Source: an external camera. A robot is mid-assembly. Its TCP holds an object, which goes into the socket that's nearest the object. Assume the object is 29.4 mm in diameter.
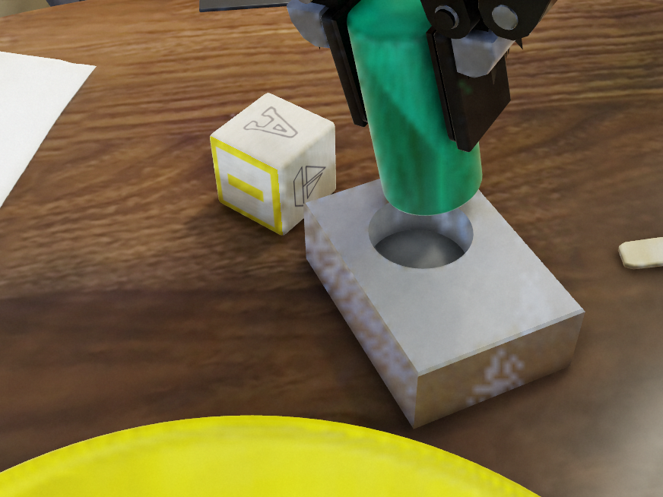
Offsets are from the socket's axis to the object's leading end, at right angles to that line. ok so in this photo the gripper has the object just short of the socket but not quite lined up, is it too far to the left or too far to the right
too far to the right
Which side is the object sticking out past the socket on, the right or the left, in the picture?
right
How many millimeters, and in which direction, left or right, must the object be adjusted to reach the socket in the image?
2.3 mm, left
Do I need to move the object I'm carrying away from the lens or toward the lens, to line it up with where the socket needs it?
I need to move it toward the lens.
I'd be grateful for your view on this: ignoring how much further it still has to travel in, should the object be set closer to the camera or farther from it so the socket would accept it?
closer
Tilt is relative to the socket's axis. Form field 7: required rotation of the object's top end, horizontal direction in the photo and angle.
Right, 10.3°
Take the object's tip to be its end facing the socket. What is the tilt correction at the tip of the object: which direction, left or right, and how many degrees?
Left, 10.3°
